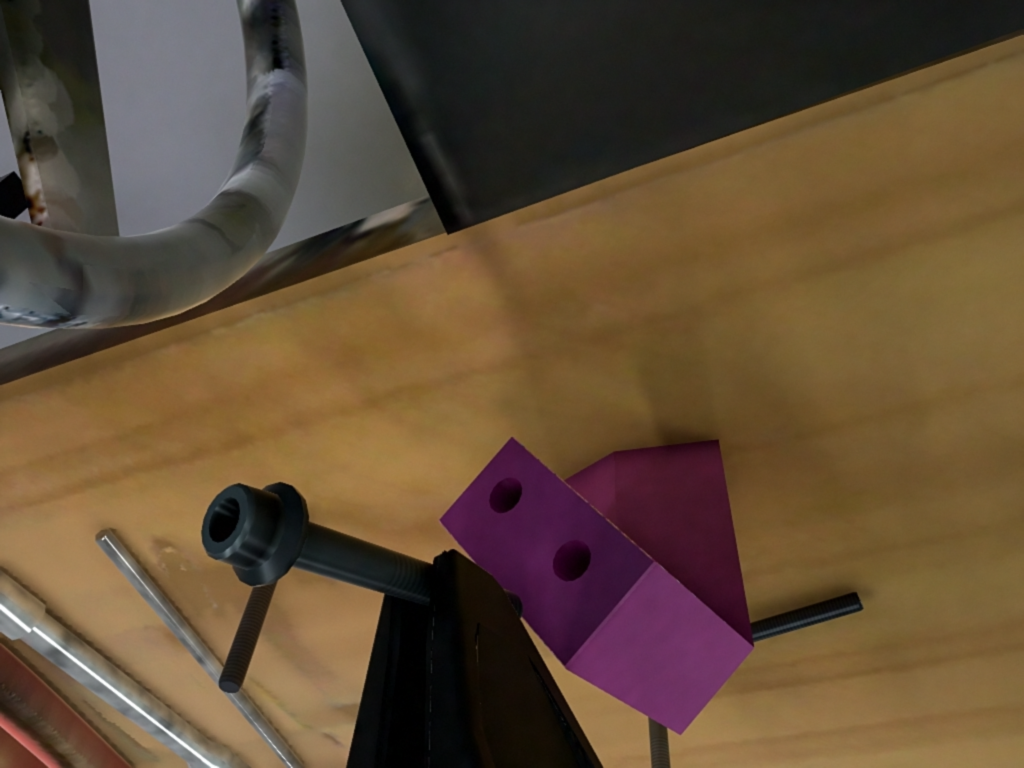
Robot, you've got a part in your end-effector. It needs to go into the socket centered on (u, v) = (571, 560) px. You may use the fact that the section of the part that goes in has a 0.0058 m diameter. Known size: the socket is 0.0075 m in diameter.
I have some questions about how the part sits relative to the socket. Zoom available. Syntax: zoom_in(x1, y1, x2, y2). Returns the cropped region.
zoom_in(360, 438, 690, 768)
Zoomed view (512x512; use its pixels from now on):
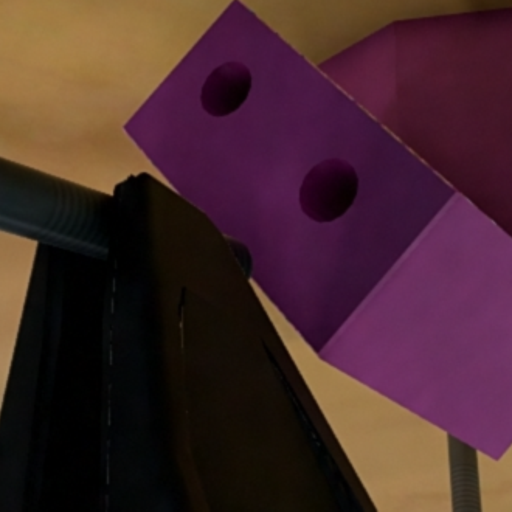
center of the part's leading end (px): (233, 267)
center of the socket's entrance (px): (328, 189)
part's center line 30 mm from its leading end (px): (35, 204)
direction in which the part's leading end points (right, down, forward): [0.57, 0.38, 0.73]
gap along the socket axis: 11 mm
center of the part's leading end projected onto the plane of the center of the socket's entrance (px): (285, 299)
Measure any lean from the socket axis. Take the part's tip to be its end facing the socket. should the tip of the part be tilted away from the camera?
no
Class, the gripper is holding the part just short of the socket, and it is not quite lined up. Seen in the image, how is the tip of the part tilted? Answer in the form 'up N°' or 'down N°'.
up 8°
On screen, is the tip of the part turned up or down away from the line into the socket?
up
